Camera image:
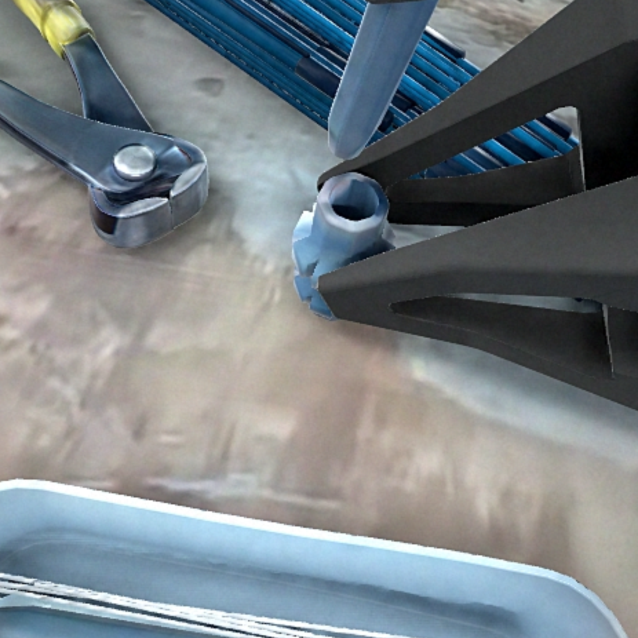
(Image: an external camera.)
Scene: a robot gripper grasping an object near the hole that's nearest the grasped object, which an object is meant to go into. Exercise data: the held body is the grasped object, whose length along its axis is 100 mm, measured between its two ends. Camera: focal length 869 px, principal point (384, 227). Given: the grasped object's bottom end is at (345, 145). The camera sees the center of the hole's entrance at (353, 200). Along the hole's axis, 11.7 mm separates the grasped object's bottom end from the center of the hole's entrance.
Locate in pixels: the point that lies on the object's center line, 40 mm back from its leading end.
(399, 15)

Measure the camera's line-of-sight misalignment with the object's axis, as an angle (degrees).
34°

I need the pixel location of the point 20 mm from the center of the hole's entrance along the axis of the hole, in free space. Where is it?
(368, 139)

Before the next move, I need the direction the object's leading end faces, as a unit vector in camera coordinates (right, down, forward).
[-0.26, 0.44, 0.86]

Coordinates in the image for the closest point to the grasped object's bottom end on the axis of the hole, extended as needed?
(361, 166)

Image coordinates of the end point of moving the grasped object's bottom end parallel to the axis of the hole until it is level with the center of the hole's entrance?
(338, 179)

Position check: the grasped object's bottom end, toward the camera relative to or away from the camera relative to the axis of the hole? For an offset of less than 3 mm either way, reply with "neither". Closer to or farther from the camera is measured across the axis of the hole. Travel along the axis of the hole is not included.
Away

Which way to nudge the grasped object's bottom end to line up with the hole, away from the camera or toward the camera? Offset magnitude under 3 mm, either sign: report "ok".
Toward

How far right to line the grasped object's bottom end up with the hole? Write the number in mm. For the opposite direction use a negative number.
4.2

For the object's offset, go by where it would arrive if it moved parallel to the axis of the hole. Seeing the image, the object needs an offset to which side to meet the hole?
The right

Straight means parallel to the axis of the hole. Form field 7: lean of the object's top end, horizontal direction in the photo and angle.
Right, 6°

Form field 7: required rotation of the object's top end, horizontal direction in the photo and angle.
Left, 6°

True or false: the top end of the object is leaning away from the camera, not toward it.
False

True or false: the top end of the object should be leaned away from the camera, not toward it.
True
